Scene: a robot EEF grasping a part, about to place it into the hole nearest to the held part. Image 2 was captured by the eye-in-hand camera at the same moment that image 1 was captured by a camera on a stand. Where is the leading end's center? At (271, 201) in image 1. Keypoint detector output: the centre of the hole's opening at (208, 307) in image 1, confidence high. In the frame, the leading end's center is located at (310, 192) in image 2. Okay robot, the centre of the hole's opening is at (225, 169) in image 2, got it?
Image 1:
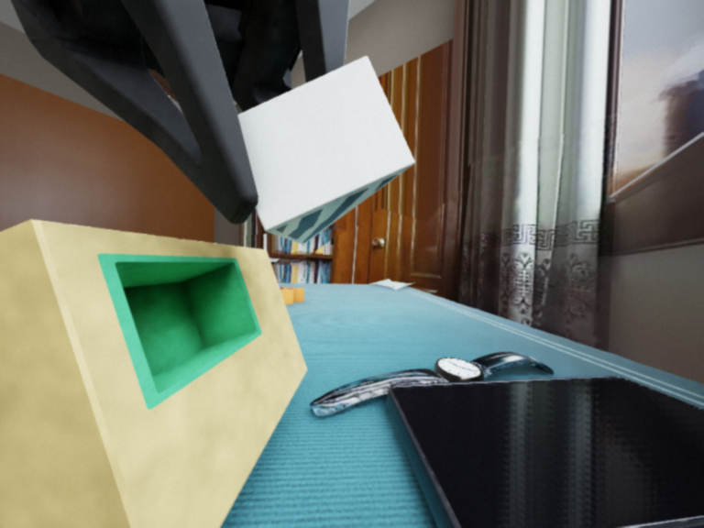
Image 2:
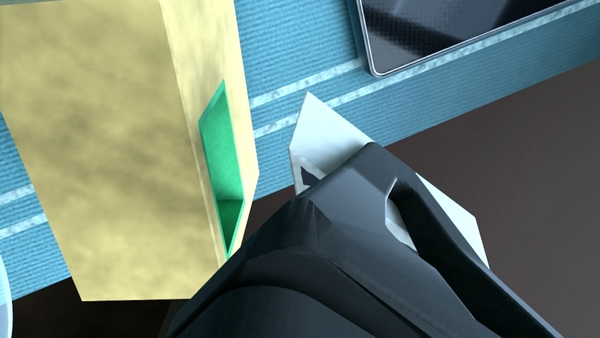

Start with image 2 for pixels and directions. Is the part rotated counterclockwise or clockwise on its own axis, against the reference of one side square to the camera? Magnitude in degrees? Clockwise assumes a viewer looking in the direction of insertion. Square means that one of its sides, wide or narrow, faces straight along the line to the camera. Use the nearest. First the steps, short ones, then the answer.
Across its leading end, its midline runs from (297, 115) to (320, 256)
Square to the camera, that would run from (306, 108) to (314, 278)
So it's rolled about 34° counterclockwise
=> Counterclockwise, 34 deg
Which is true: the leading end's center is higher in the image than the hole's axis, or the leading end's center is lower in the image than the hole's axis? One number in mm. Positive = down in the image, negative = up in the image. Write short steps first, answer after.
Leading end at (310, 192), hole at (225, 169)
Gap along the axis ≈ 27.3 mm
Pushed straight in, it lands at (199, 197)
Its miss has a component of 26.3 px down in the image
Scale that way ≈ 3.65 px/mm
Offset = 26.3 / 3.65 = 7.2 mm
=> 7.2
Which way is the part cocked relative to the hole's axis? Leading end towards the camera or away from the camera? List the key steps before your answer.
Leading end at (310, 192)
30 mm back along its center line: (440, 186)
If it were straight, that would be at (438, 187)
The difference has a component of 2.8 px towards the camera
At about 0.88 px/mm, that's 2.8 / 0.88 = 3.2 mm
Its tail end leans asin(3.2 / 30) = 6° that way, so its leading end points away from the camera
=> Away
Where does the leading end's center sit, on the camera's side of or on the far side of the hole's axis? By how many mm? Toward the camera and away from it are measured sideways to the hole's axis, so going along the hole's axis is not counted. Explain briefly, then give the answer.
Image 2: leading end at (310, 192), hole at (225, 169)
Image 1: leading end at (271, 201), hole at (208, 307)
Let g be the gap along the axis, d the offset away from image 2's camera, and s the offset downward in image 2
s ≈ 7.2 mm
In image 2 it looks 19.7 mm out along the axis: 0.97 g + 0.25 d - 0.01 s = 19.7
In image 1 it looks -26.7 mm across the axis (down is positive): 0.83 d - 0.55 s = -26.7
Solving: g = 27.4 mm, d = -27.4 mm
=> Camera's side, 27.4 mm
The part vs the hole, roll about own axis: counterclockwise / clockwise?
Counterclockwise
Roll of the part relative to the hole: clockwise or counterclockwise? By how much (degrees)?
Counterclockwise, 2 deg
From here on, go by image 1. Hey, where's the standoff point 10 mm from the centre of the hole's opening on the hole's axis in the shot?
(237, 297)
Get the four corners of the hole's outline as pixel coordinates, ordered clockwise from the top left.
(114, 261), (234, 262), (257, 331), (157, 394)
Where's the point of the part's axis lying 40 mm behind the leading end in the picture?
(379, 152)
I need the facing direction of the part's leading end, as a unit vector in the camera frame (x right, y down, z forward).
[-0.91, 0.41, 0.01]
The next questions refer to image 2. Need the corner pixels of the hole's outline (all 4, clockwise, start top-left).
(224, 87), (243, 199), (227, 255), (201, 128)
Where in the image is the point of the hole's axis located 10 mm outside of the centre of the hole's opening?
(258, 168)
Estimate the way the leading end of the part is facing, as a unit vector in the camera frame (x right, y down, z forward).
[-0.98, 0.05, 0.20]
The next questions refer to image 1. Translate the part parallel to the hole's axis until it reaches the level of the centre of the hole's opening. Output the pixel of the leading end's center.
(199, 229)
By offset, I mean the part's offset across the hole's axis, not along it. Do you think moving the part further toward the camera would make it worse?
No
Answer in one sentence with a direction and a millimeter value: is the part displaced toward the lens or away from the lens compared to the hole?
It is displaced 14.0 mm away from the lens.
